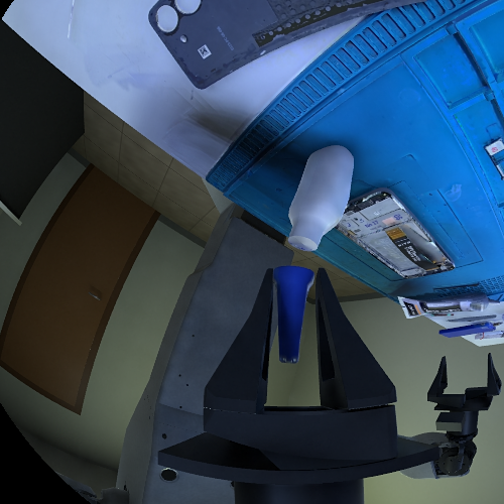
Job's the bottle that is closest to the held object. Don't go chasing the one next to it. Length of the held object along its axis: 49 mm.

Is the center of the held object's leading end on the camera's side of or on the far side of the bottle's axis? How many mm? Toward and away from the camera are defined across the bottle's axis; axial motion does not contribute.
0 mm

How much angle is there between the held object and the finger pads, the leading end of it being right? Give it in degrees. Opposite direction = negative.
3

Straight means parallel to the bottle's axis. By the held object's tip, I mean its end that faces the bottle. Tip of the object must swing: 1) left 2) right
2

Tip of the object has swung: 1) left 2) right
1

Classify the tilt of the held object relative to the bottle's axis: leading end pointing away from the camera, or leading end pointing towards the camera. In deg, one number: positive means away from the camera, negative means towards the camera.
-2

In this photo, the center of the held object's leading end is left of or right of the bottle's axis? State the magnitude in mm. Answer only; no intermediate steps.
0 mm
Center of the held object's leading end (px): [294, 272]
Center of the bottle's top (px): [302, 243]
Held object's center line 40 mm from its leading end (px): [288, 345]
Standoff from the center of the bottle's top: 19 mm
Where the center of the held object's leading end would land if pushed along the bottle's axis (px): [302, 243]
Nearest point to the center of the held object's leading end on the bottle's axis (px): [294, 272]
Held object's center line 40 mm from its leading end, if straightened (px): [274, 342]
